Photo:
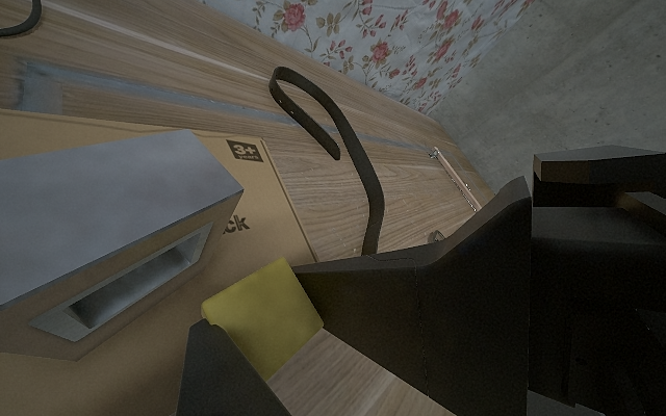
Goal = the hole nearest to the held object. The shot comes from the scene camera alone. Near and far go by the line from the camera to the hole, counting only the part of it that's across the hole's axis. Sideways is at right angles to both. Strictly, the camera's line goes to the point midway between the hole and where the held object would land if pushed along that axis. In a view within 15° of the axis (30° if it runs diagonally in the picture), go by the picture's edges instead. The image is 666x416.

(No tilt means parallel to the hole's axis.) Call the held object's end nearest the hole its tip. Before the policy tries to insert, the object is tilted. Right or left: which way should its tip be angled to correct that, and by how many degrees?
Left, 13 degrees
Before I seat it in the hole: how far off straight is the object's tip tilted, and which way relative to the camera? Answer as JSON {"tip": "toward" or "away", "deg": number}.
{"tip": "away", "deg": 3}
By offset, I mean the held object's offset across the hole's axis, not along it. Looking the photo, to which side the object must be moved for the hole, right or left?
Left
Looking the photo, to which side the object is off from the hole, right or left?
Right
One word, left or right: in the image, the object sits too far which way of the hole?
right
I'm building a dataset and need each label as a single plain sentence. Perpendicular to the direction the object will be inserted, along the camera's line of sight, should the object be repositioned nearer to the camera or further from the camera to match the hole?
It should be repositioned nearer to the camera.
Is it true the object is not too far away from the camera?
No
